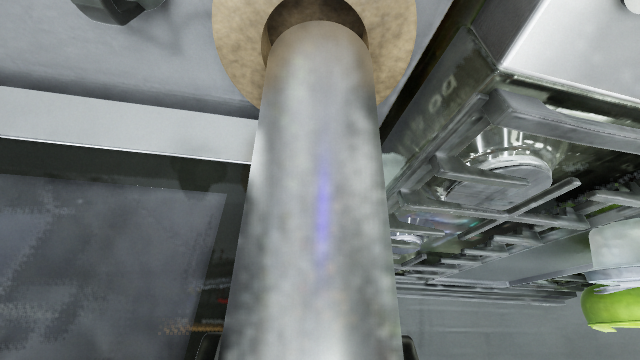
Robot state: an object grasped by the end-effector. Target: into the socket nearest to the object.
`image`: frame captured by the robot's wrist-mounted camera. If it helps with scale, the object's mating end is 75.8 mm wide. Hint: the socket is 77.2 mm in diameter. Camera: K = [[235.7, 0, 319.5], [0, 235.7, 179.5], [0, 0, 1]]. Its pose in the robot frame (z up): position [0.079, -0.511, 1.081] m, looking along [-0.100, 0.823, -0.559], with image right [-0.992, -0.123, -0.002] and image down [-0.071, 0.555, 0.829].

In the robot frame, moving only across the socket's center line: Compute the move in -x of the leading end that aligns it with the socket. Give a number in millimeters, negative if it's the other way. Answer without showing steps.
-4.4
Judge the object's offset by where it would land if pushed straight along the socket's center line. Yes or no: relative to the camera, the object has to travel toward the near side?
Yes
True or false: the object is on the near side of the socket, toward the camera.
False
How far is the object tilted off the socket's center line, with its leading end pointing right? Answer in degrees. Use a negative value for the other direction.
1
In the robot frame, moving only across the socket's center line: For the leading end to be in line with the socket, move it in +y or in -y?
-y
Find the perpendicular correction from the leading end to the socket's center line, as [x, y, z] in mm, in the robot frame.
[4.4, -7.5, 0.0]
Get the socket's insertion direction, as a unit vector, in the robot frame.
[0.00, 0.00, -1.00]
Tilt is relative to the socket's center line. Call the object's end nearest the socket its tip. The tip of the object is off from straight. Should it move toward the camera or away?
away
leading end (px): (319, 72)
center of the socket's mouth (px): (314, 56)
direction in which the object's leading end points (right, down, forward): [0.02, -0.90, 0.43]
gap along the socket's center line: 7.2 mm
